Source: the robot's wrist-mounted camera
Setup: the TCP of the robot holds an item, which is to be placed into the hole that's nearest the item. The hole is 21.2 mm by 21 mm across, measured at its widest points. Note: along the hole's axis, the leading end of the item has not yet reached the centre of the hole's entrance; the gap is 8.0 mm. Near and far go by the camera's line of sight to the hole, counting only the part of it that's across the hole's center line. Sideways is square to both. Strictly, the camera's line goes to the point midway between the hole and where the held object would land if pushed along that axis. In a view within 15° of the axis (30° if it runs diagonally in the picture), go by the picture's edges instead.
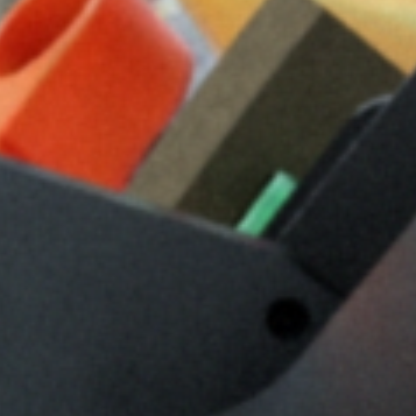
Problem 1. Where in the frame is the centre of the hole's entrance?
(272, 224)
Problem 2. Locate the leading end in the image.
(276, 216)
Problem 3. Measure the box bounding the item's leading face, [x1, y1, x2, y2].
[222, 170, 325, 257]
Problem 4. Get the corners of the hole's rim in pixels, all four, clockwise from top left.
(269, 173), (327, 204), (275, 271), (214, 246)
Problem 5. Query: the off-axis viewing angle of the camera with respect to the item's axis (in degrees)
59°
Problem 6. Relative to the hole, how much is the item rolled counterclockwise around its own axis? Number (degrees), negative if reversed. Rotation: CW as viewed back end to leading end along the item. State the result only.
1
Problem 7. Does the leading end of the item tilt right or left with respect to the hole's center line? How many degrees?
Left, 4°
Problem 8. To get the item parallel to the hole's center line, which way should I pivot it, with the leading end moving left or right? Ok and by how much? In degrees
Right, 4°
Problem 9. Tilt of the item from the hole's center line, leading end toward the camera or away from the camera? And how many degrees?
Toward, 14°
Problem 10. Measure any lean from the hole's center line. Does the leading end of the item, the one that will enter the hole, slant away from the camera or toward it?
toward
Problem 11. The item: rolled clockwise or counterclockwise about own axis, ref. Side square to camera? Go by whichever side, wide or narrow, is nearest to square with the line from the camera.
Counterclockwise
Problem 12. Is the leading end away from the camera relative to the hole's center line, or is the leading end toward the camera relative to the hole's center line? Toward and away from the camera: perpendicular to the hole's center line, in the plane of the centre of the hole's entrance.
Toward
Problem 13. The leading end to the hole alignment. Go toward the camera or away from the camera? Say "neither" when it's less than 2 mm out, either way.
Away
